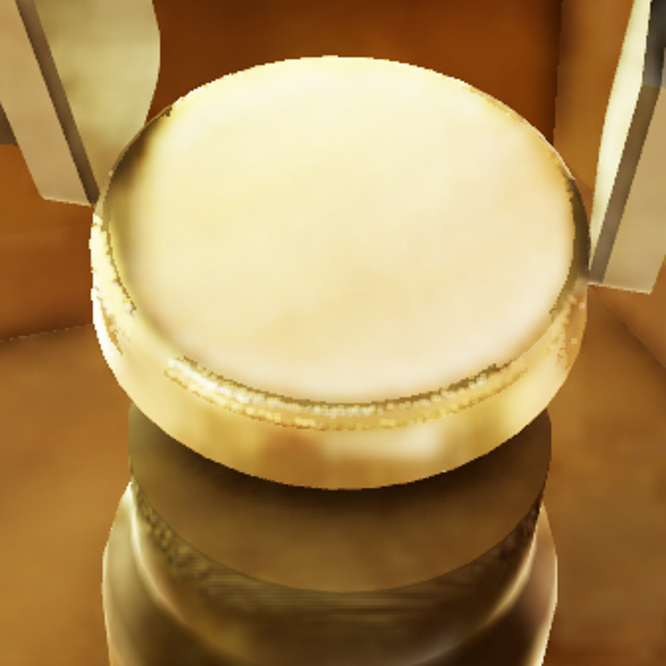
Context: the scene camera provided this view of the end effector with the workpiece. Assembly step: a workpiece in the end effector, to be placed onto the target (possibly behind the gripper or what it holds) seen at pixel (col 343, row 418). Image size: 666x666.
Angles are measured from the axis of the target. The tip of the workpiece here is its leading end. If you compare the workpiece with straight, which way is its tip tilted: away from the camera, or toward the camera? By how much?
Away from the camera, 9 degrees
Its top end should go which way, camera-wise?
Away from the camera.
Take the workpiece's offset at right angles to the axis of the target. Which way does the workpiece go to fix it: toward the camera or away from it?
Toward the camera, 12 mm.
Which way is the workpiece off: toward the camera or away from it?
Away from the camera, 12 mm.
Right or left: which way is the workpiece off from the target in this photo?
It's off to the left.
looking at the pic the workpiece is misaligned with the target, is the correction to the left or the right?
to the right
